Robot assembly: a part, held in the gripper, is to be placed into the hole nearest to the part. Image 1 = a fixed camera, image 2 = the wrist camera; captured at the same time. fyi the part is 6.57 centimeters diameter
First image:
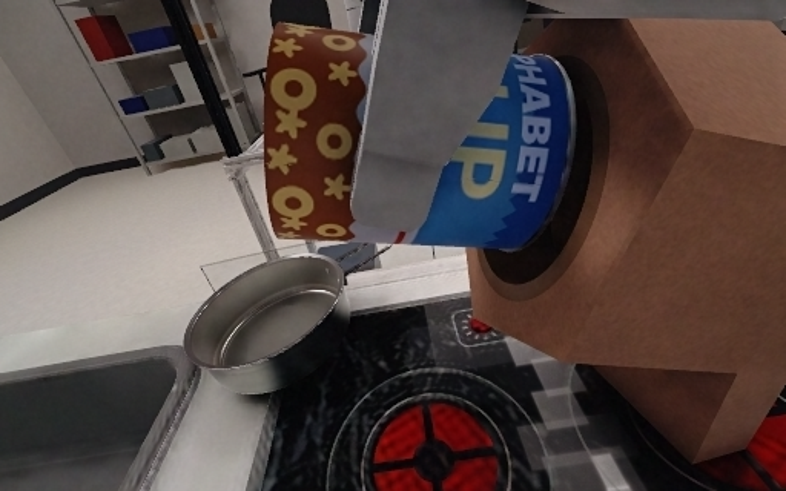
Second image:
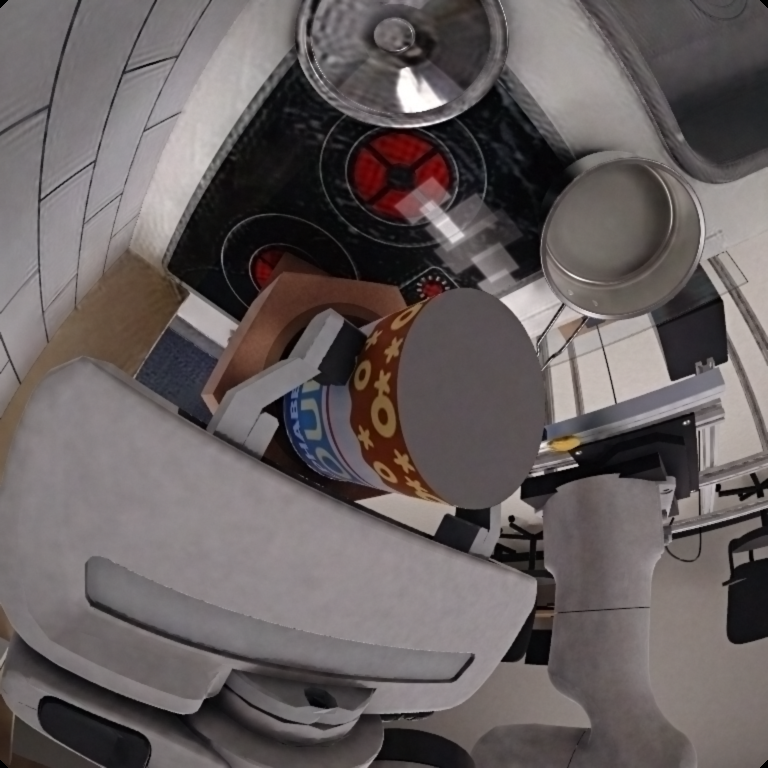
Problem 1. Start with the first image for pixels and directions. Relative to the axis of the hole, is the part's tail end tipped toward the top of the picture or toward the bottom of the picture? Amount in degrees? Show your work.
Leading end at (516, 159)
50 mm back along its center line: (375, 146)
If it were straight, that would be at (376, 136)
The difference has a component of 10.6 px toward the bottom of the picture
At about 3.13 px/mm, that's 10.6 / 3.13 = 3.4 mm
Its tail end leans asin(3.4 / 50) = 4° that way, so its leading end points toward the top of the picture
=> Down, 4°

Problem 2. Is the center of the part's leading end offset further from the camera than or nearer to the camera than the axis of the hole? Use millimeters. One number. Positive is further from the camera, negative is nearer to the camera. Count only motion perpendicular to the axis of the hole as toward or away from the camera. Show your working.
The first image: leading end at (516, 159), hole at (521, 184)
The second image: leading end at (351, 409), hole at (347, 390)
Let g be the gap along the axis, d the offset away from the first image's camera, and s the offset downward in the first image
s ≈ -8.3 mm
In the first image it looks 3.4 mm out along the axis: 0.89 g + 0.46 d + 0.02 s = 3.4
In the second image it looks 1.3 mm out along the axis: 0.47 g + 0.85 d + 0.24 s = 1.3
Solving: g = 2.8 mm, d = 2.3 mm
=> 2.3
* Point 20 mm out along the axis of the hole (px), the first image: (467, 176)
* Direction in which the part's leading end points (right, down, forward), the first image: [0.99, 0.04, 0.16]
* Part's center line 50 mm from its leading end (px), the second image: (421, 403)
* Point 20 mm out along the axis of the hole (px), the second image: (370, 389)
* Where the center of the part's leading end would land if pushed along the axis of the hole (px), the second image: (348, 408)
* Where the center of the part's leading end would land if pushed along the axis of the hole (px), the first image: (523, 160)
